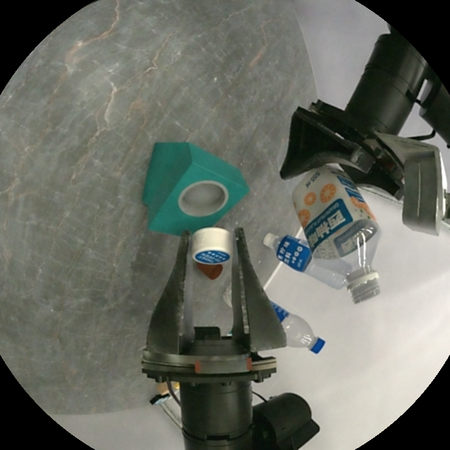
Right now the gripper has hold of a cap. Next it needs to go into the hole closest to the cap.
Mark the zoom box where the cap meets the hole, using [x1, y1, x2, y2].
[140, 140, 270, 270]
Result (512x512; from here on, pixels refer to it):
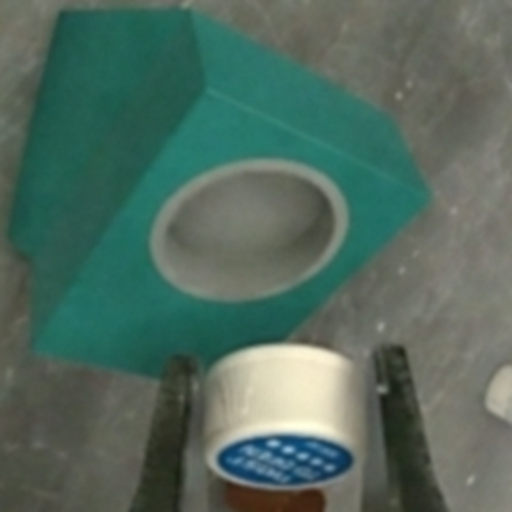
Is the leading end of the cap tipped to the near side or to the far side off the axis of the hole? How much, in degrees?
Near side, 2°
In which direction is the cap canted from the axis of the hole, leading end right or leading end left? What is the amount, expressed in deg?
Right, 13°
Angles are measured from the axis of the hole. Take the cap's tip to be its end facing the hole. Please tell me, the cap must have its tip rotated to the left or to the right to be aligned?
To the left.
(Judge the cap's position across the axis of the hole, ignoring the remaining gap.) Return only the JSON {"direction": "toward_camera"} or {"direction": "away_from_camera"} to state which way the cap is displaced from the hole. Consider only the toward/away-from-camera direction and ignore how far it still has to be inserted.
{"direction": "away_from_camera"}
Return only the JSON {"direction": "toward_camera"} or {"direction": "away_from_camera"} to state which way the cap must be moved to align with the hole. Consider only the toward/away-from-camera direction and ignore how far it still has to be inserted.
{"direction": "toward_camera"}
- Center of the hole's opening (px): [250, 236]
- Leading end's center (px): [285, 386]
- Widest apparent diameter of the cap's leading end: 161 px
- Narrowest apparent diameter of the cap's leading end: 77 px
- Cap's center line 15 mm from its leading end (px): [285, 459]
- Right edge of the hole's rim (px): [335, 216]
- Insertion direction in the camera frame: [-0.25, -0.80, 0.55]
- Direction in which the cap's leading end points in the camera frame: [-0.03, -0.84, 0.54]
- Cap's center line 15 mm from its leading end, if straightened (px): [302, 455]
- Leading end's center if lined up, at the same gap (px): [275, 339]
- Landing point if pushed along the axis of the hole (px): [261, 288]
